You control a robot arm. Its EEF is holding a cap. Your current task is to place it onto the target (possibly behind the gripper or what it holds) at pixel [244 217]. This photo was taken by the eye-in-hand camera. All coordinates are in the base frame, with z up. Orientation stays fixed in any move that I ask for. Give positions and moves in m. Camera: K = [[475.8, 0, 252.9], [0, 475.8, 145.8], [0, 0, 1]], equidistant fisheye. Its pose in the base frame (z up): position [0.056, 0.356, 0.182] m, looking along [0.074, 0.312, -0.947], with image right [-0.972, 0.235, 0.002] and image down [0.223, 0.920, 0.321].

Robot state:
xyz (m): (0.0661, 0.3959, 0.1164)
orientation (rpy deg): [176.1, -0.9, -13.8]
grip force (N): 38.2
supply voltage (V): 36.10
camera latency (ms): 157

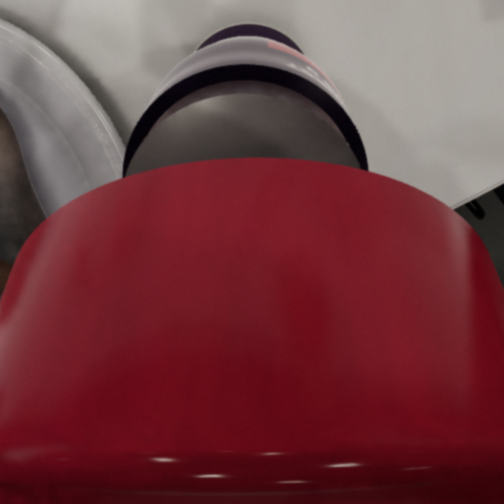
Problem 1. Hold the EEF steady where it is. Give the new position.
(0.0661, 0.3959, 0.1164)

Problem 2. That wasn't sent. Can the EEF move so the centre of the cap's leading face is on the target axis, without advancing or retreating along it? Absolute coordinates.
(0.0680, 0.3973, 0.1164)
